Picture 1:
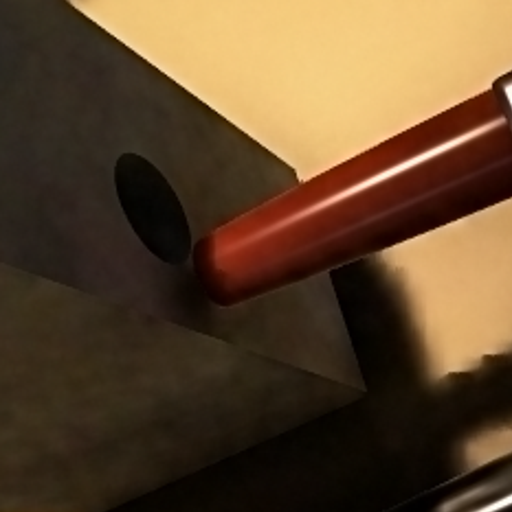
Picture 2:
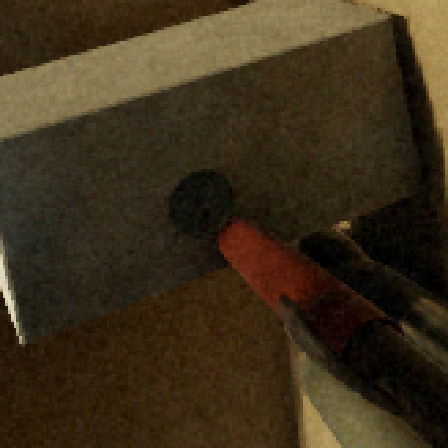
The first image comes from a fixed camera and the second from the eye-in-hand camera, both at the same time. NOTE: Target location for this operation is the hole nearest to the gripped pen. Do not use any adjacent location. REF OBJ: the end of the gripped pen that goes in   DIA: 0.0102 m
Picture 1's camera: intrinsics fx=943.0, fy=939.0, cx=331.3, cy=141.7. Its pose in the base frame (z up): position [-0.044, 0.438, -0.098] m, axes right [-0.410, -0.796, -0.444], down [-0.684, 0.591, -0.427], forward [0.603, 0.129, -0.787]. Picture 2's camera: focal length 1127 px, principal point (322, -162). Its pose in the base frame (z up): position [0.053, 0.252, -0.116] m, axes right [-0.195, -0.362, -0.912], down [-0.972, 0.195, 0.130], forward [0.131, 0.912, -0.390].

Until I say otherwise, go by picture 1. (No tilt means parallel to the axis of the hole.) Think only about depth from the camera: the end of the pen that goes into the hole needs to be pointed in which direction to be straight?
Away from the camera
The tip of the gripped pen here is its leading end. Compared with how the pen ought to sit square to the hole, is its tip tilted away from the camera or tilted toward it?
Toward it
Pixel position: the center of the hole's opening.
(154, 208)
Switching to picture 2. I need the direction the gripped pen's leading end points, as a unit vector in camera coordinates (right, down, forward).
[-0.44, 0.00, 0.90]
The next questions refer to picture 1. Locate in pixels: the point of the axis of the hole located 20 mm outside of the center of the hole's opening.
(319, 120)
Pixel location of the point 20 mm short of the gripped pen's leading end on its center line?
(382, 196)
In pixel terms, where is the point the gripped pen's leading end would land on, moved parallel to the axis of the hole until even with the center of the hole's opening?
(194, 282)
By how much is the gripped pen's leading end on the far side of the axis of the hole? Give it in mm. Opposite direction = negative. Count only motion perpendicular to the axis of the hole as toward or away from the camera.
0
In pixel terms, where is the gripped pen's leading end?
(209, 275)
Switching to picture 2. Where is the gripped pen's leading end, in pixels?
(235, 236)
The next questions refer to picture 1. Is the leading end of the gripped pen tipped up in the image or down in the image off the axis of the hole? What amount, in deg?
2 degrees up
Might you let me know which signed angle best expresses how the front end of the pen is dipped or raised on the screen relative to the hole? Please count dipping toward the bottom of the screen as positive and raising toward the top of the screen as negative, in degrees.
-2°
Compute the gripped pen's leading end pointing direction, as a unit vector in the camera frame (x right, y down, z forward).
[-0.88, 0.42, 0.21]
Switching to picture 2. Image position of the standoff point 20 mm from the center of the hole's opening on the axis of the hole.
(235, 237)
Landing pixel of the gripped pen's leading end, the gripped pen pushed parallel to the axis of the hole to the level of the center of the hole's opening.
(232, 233)
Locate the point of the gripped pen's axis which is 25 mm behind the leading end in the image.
(289, 281)
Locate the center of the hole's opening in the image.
(202, 204)
